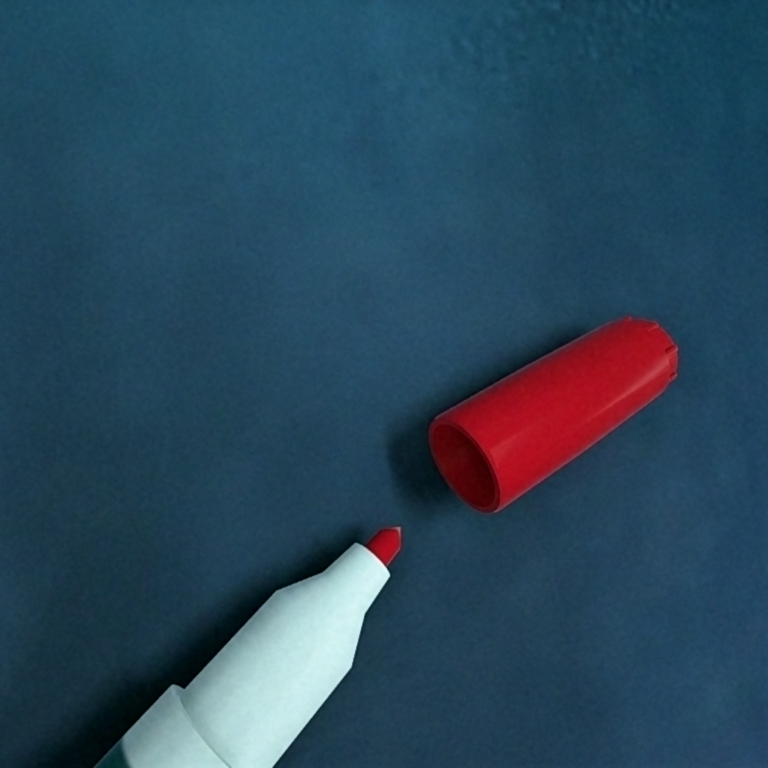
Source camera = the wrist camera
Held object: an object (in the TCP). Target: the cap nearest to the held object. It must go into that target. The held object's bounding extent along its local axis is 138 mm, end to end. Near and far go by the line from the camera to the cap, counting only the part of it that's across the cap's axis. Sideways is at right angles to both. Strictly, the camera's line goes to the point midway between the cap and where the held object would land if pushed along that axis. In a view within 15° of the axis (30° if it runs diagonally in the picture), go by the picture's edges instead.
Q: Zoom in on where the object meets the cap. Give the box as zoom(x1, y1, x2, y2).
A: zoom(180, 360, 570, 750)
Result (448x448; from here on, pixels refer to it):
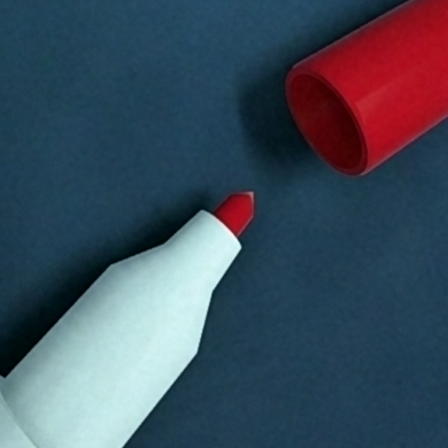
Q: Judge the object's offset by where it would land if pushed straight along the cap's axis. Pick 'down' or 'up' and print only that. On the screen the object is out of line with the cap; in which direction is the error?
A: down
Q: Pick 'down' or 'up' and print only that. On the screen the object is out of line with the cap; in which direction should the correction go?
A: up
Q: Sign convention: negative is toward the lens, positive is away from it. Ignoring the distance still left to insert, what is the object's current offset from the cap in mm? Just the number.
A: 3.8
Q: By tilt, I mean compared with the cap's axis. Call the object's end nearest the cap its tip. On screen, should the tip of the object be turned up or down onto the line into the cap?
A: down
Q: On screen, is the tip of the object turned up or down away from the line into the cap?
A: up
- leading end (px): [253, 191]
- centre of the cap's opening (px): [324, 121]
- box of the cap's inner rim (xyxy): [290, 73, 361, 169]
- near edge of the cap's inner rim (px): [345, 106]
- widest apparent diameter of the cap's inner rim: 109 px
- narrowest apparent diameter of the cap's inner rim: 48 px
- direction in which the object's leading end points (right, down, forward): [0.65, -0.62, 0.44]
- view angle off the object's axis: 74°
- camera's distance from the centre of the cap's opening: 8.3 cm
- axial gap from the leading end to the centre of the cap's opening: 12.3 mm
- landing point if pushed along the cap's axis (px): [324, 144]
